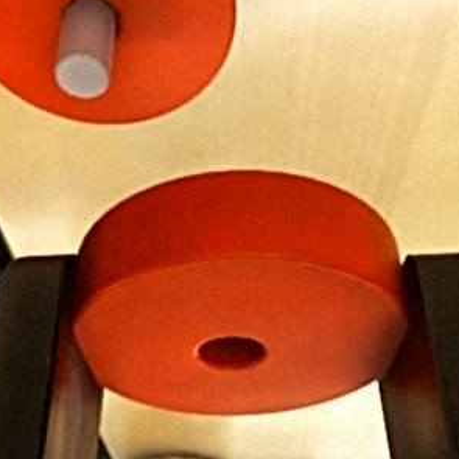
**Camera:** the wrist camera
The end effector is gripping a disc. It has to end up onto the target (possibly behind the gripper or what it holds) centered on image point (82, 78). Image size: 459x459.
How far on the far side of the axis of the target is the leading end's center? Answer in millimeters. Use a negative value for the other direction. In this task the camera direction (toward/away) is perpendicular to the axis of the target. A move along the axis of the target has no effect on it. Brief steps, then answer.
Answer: Leading end at [234, 276], target at [82, 78]
Gap along the axis ≈ 23.3 mm
Pushed straight on, it lands at [231, 130]
Its miss has a component of 42.7 px to the far side
Scale that way ≈ 5.9 px/mm
Offset = 42.7 / 5.9 = 7.2 mm
Answer: 7.2
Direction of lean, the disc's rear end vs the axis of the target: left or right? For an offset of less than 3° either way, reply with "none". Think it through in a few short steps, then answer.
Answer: Leading end at [234, 276]
10 mm back along its center line: [237, 352]
If it were straight, that would be at [236, 352]
The difference has a component of 0.5 px right
At about 9.08 px/mm, that's 0.5 / 9.08 = 0.1 mm
Its rear end leans asin(0.1 / 10) = 1° that way, so its leading end points left
Answer: none
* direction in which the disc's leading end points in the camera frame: [0.01, -0.86, 0.51]
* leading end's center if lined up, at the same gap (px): [62, 230]
